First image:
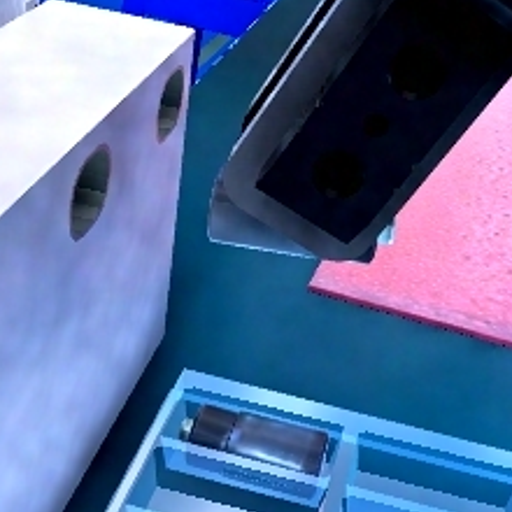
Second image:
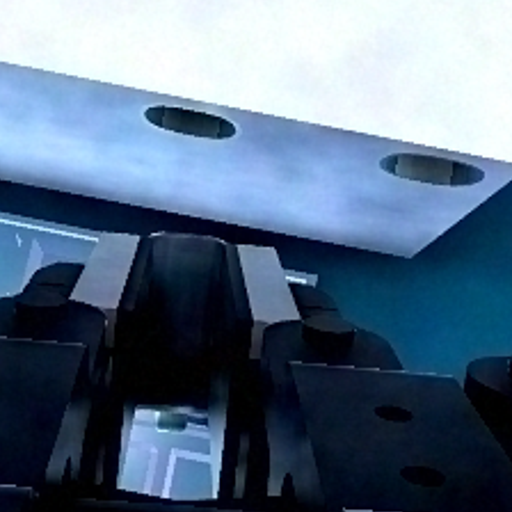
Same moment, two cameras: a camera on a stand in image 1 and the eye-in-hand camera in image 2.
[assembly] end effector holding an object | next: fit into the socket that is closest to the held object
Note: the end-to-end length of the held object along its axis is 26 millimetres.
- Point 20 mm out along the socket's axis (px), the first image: (223, 222)
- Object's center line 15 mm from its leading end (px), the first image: (316, 217)
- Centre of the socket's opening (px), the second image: (190, 123)
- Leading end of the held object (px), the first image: (215, 200)
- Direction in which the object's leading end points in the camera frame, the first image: [-0.99, -0.16, 0.02]
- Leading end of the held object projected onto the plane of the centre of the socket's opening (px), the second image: (210, 123)
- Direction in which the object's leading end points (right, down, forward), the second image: [0.07, -0.96, 0.26]
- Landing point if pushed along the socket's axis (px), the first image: (99, 173)
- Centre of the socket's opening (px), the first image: (91, 191)
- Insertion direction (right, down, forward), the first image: [-0.97, -0.22, 0.09]
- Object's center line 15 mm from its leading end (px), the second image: (177, 346)
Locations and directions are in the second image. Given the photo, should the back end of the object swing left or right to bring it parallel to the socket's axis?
Left
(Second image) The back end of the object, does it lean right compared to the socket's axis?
Yes
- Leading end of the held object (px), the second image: (187, 240)
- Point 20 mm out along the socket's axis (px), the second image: (164, 254)
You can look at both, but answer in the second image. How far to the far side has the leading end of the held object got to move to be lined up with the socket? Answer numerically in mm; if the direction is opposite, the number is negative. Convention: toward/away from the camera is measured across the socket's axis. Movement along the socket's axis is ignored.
1.6
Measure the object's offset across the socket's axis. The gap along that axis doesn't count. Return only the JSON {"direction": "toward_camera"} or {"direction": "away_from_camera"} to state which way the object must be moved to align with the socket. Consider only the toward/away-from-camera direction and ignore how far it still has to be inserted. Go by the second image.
{"direction": "away_from_camera"}
